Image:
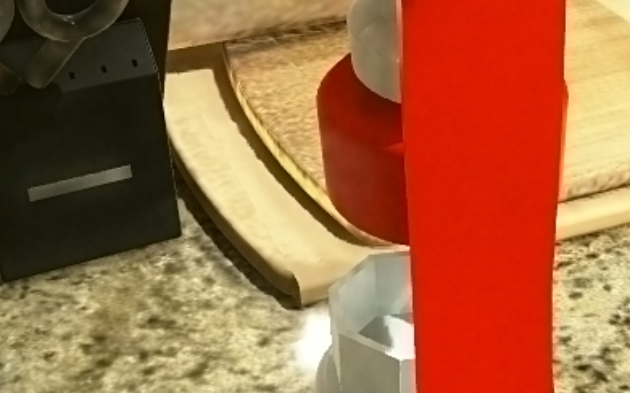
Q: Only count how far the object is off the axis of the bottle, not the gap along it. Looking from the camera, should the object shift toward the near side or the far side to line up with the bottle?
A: Near side
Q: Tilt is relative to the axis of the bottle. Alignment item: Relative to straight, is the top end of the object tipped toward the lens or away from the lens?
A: The top end is tipped 4° toward the lens.
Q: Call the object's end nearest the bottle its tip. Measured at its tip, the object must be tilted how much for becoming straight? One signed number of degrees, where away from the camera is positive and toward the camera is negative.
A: -4°
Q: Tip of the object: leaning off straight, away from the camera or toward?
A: Away
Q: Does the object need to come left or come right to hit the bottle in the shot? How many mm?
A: Left, 3 mm
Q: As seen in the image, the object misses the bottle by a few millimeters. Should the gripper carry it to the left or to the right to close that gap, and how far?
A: To the left, 3 mm
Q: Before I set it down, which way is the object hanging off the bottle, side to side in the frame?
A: Right
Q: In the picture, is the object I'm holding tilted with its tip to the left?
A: No
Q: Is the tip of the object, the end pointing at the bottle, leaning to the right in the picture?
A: Yes
